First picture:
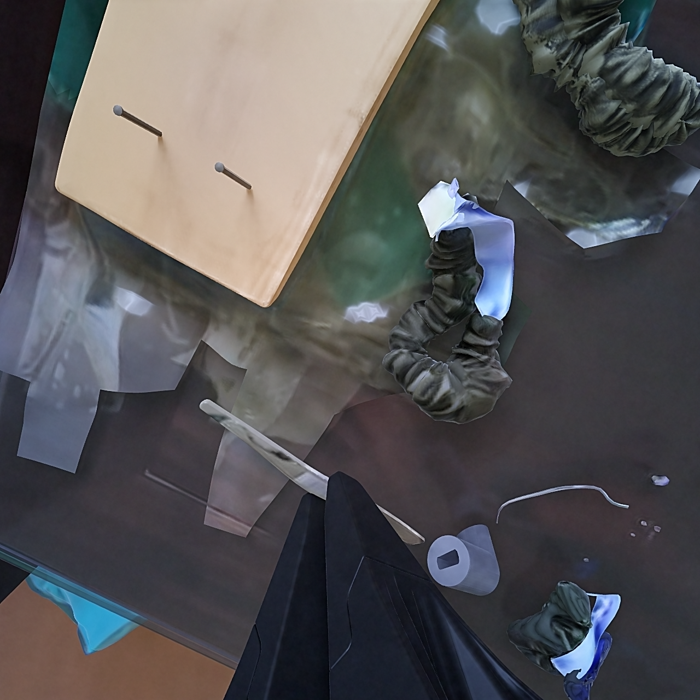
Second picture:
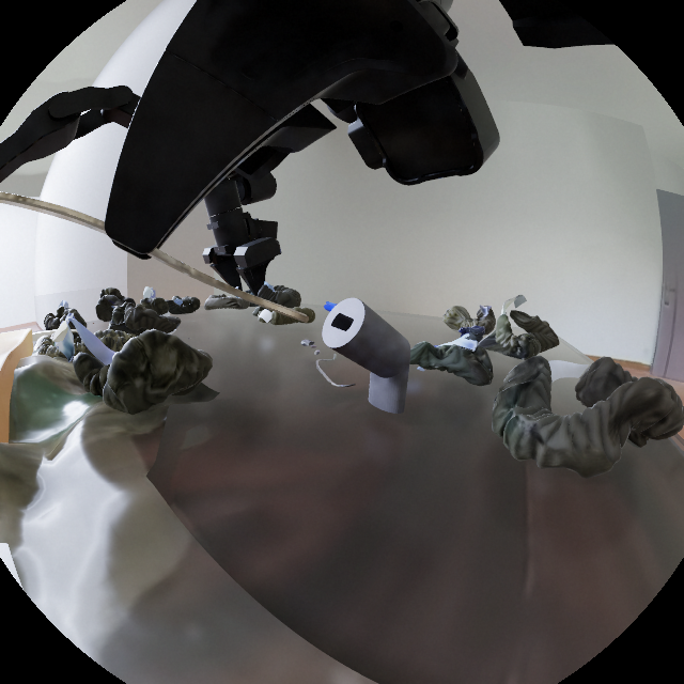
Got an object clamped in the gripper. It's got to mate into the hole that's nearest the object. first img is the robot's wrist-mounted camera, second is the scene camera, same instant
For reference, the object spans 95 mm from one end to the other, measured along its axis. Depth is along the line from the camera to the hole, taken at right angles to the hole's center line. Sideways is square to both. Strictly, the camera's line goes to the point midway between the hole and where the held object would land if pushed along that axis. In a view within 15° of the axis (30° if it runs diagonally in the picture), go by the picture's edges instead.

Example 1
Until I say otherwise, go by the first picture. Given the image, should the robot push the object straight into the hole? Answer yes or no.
No. Tilt the object's back end 6.8 deg toward the bottom of the picture and 4.9 deg toward the viewer, pivoting on its leading end. Shift the object 2.2 mm toward the bottom of the picture and 5.4 mm toward the viewer. Then guide it straight in.
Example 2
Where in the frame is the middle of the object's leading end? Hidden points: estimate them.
[419, 542]
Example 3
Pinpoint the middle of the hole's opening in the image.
[447, 560]
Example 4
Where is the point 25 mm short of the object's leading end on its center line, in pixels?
[377, 516]
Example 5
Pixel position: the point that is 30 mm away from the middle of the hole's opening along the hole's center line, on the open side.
[403, 544]
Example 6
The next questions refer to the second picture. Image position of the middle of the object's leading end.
[308, 319]
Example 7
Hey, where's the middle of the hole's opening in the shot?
[342, 321]
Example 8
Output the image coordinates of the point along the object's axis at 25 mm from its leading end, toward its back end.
[220, 283]
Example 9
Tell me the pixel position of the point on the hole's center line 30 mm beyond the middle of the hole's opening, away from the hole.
[261, 266]
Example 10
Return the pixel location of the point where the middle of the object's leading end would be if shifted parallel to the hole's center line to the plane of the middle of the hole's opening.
[339, 339]
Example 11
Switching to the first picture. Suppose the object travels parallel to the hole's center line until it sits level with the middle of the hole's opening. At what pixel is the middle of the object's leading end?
[436, 549]
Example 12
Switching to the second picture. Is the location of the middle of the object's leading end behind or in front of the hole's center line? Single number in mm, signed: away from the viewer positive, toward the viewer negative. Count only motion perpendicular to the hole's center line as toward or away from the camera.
-3.6
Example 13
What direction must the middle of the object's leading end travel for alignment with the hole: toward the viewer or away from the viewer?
Away
